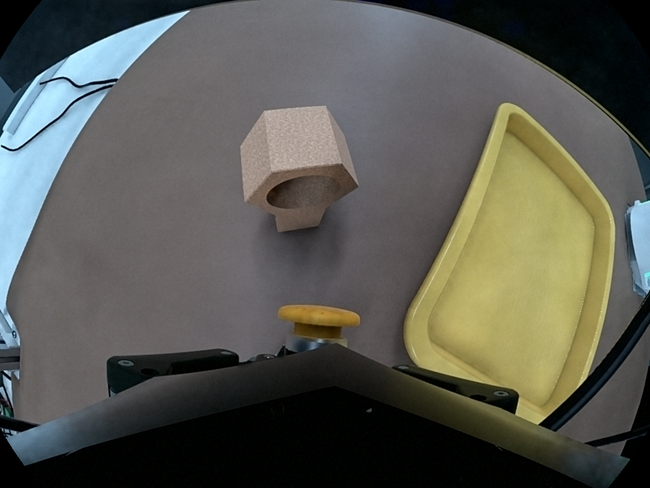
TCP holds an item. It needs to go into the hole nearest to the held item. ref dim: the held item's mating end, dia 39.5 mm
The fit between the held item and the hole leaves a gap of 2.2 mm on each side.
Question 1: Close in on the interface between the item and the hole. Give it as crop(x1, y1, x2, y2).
crop(120, 100, 410, 390)
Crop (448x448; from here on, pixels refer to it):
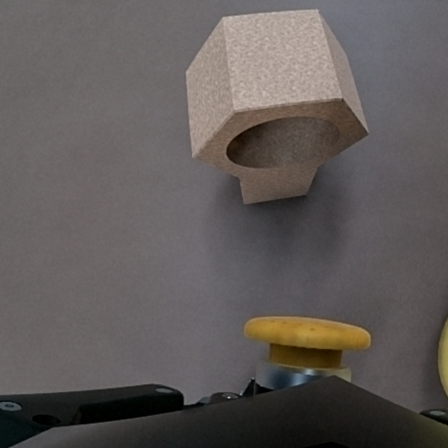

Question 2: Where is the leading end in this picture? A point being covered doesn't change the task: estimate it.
(309, 317)

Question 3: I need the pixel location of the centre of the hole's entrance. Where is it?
(283, 145)

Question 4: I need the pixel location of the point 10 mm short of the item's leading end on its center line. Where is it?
(305, 349)

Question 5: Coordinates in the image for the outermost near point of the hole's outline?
(279, 118)

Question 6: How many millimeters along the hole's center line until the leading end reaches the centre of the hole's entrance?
65 mm

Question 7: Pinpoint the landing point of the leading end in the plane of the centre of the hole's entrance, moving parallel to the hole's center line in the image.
(273, 131)

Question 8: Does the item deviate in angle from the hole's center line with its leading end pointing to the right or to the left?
right

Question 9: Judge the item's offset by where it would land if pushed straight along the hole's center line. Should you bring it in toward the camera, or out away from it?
Out away from it
